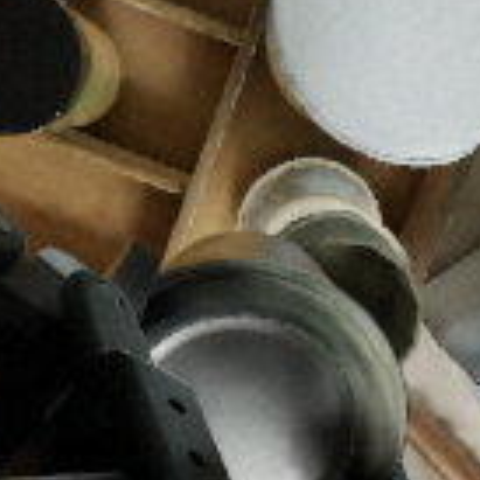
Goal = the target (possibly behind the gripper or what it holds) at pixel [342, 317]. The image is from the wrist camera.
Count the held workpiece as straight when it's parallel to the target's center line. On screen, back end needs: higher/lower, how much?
Higher, 5°
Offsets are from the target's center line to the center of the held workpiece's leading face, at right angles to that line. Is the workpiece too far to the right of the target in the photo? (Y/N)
N
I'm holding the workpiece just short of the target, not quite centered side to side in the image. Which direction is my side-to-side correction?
Rightward.
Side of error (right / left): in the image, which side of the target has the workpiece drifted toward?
Left
